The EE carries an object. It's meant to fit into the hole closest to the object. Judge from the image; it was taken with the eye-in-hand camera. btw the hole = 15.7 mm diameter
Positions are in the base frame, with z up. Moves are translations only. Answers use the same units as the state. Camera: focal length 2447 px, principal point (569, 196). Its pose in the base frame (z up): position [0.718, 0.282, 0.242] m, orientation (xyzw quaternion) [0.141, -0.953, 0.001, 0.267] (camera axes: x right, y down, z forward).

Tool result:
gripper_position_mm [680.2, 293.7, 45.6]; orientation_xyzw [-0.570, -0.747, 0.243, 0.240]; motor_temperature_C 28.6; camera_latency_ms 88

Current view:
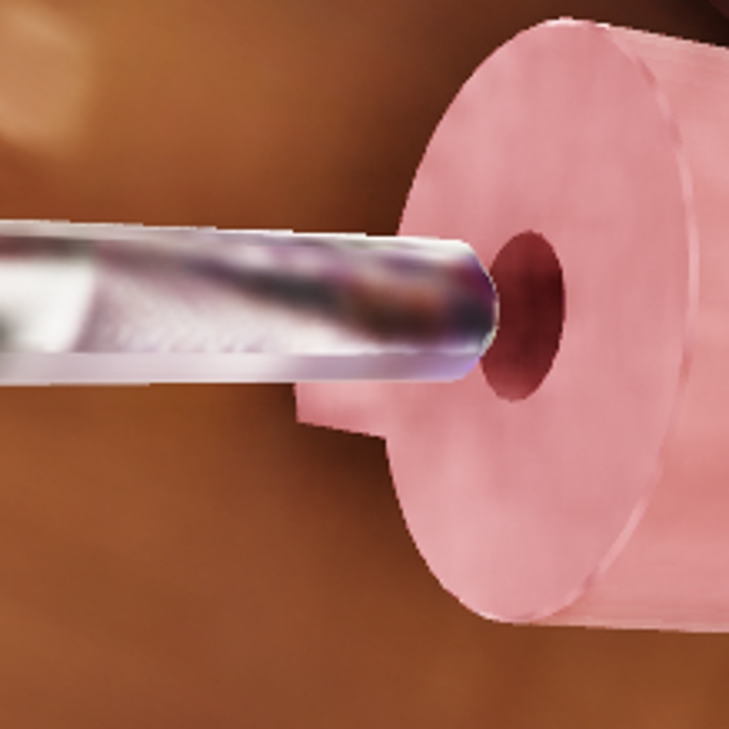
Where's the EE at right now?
[680.2, 293.7, 45.6]
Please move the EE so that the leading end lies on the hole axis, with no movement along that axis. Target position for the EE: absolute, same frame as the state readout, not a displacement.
[680.2, 293.5, 49.4]
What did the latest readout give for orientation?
[-0.570, -0.747, 0.243, 0.240]
